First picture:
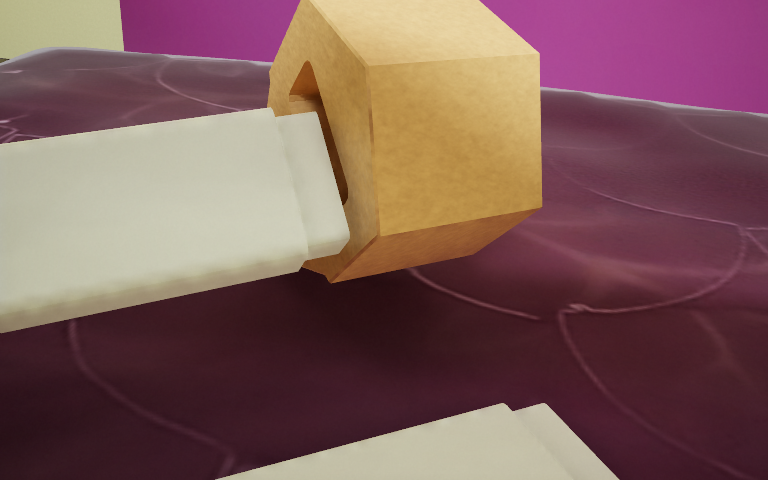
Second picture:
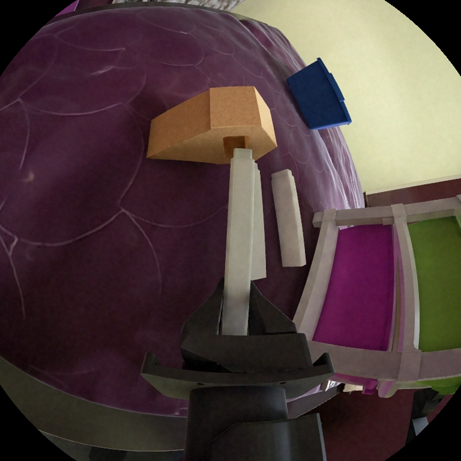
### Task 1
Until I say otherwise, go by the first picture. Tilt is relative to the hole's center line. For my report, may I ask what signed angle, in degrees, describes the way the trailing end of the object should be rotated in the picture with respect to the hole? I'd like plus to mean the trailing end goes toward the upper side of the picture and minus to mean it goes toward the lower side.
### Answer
+2°
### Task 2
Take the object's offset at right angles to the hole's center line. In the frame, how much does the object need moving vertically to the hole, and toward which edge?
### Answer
10 mm, toward the top edge
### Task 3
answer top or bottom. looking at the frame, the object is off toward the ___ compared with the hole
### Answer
bottom
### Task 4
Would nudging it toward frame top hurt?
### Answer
No
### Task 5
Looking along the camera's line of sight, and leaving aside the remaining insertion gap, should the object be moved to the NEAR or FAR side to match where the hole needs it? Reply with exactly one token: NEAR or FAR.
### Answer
FAR
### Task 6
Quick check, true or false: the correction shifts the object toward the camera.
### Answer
False
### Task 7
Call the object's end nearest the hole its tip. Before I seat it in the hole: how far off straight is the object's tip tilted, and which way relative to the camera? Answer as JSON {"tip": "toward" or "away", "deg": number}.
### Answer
{"tip": "toward", "deg": 6}
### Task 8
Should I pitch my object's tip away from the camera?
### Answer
Yes.
